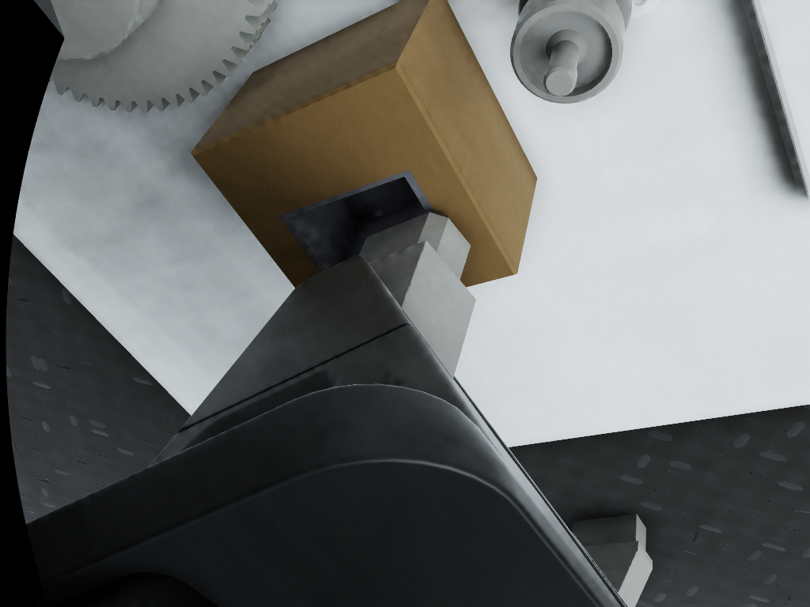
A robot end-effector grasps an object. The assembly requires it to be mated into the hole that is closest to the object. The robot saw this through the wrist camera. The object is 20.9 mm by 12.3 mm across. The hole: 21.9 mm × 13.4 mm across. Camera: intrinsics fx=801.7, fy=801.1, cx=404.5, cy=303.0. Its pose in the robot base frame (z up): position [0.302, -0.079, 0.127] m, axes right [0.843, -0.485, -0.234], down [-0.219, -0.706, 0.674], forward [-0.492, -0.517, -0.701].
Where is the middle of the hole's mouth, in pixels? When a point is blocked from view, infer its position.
[365, 231]
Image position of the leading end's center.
[412, 243]
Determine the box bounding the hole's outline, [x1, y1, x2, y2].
[287, 176, 446, 278]
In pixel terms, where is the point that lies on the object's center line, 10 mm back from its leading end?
[395, 289]
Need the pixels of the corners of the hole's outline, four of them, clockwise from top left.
[287, 217], [404, 176], [446, 245], [332, 278]
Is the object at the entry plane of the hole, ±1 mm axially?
yes
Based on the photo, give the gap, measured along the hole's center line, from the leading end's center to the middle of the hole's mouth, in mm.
0.9
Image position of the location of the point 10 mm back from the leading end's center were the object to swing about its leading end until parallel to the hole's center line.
[397, 286]
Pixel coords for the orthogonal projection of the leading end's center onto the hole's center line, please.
[364, 234]
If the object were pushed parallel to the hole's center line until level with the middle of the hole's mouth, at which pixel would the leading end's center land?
[414, 239]
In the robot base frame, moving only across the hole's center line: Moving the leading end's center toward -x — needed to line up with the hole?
yes
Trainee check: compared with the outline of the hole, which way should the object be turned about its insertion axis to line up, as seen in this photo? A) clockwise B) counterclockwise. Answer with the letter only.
A
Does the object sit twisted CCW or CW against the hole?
It sits twisted 7° CCW.
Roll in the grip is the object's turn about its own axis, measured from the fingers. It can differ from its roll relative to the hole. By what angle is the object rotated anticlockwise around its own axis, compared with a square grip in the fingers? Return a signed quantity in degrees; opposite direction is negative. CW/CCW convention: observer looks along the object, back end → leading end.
6
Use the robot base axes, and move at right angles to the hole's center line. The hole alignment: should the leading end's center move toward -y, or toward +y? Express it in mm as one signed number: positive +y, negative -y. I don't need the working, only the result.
4.0
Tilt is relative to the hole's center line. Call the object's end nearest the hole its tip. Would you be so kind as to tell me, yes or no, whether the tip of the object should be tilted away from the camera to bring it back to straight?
Yes
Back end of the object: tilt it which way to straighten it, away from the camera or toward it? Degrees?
Toward the camera, 5°
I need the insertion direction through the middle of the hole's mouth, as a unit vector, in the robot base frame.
[0.00, 0.00, -1.00]
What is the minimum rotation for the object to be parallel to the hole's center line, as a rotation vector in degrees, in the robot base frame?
[-3, 4, 0]
